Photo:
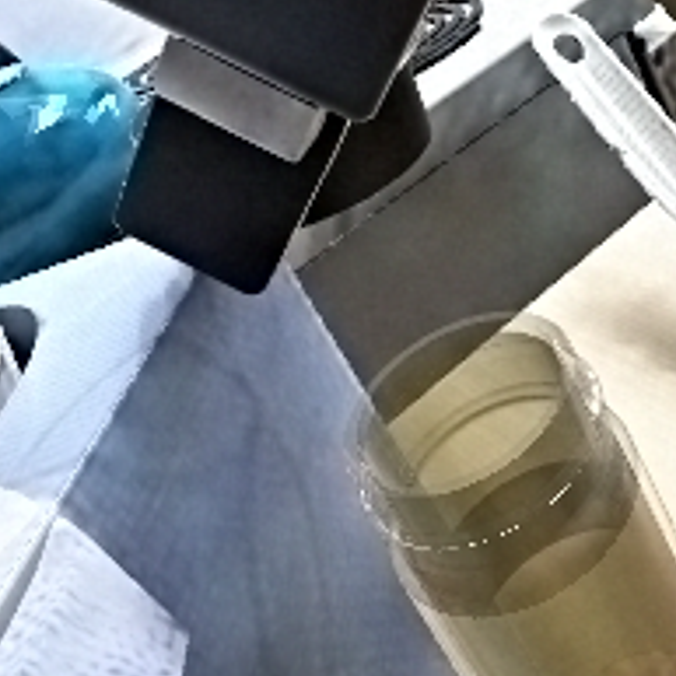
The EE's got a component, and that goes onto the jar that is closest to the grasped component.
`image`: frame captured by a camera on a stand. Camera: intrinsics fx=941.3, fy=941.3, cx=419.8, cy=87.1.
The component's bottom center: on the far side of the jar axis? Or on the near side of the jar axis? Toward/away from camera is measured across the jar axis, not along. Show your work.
Bottom at (300, 168), jar at (456, 395)
Gap along the axis ≈ 35.3 mm
Pushed straight on, it lands at (402, 348)
Its miss has a component of 67.6 px to the far side
Scale that way ≈ 3.66 px/mm
Offset = 67.6 / 3.66 = 18.5 mm
Final answer: Far side

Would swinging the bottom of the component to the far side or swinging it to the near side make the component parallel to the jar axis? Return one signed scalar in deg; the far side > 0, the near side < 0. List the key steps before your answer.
If it were straight, the component would be seen about 71° from end-on
It's seen about 69° from end-on
Its top leans 71 - 69 = 2° to the near side, so its bottom points to the far side
Final answer: -2

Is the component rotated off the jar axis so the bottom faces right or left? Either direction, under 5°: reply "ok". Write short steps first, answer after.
Bottom at (300, 168)
10 mm back along its center line: (278, 109)
If it were straight, that would be at (269, 112)
The difference has a component of 9.6 px right
At about 6.88 px/mm, that's 9.6 / 6.88 = 1.4 mm
Its top leans asin(1.4 / 10) = 8° that way, so its bottom points left
Final answer: Left

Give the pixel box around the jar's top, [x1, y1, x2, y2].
[343, 310, 574, 499]

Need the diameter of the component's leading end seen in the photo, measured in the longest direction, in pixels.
281

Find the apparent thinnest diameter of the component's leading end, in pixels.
102

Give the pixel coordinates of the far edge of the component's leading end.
(281, 129)

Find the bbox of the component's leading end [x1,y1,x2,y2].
[167, 107, 433, 246]

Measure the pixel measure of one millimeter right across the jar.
7.0

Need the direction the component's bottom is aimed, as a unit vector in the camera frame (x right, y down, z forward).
[0.29, 0.90, 0.33]
